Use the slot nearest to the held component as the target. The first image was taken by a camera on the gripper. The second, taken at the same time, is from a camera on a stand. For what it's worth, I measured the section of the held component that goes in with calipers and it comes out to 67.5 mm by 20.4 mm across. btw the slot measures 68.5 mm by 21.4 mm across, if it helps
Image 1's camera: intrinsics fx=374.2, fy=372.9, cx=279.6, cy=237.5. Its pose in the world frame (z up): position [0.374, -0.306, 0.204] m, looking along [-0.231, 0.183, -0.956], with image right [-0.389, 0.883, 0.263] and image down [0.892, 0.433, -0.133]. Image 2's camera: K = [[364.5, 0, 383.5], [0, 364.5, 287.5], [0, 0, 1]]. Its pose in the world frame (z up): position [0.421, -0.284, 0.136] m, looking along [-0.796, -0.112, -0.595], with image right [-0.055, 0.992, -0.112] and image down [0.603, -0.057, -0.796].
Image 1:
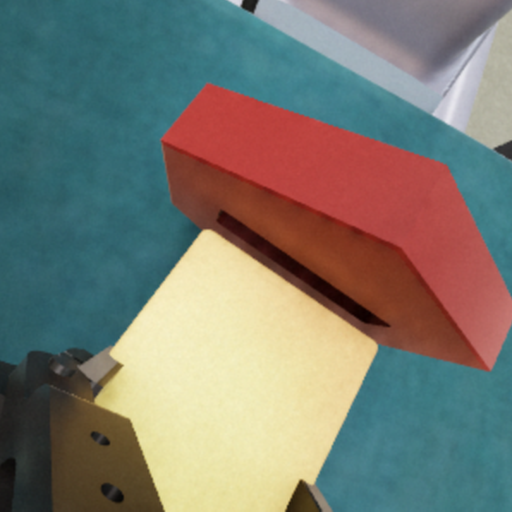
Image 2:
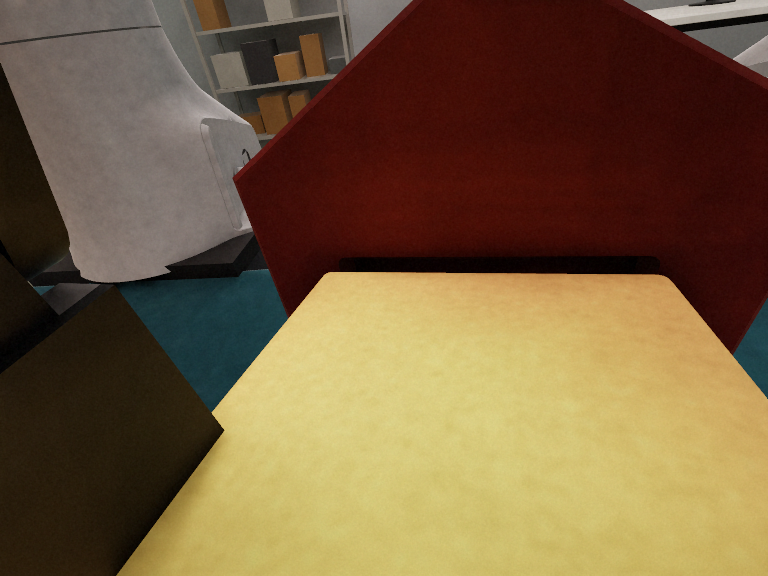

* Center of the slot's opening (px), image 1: (300, 272)
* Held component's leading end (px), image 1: (287, 290)
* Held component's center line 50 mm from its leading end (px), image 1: (201, 436)
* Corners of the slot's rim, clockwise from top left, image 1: (220, 208), (393, 327), (364, 323), (215, 221)
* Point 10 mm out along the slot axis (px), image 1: (285, 296)
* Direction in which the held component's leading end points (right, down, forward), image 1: [0.49, -0.78, 0.38]
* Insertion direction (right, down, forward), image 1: [0.53, -0.81, 0.26]
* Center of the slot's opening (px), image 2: (481, 294)
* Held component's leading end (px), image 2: (476, 311)
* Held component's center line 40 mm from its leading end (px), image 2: (469, 487)
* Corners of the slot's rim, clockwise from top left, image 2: (336, 257), (663, 255), (635, 334), (353, 322)
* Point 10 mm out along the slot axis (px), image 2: (480, 323)
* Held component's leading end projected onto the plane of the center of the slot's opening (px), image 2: (476, 288)
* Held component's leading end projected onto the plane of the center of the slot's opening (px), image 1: (299, 270)
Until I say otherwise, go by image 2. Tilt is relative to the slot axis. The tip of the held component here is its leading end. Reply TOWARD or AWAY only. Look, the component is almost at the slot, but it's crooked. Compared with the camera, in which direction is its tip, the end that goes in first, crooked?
AWAY
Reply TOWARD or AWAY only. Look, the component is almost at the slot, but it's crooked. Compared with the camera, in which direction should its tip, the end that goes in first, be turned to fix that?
TOWARD
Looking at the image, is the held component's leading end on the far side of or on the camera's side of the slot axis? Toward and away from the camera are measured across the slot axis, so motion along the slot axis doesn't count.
Camera's side
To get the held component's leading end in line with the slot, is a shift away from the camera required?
Yes
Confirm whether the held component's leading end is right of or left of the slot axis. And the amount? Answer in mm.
Left, 1 mm
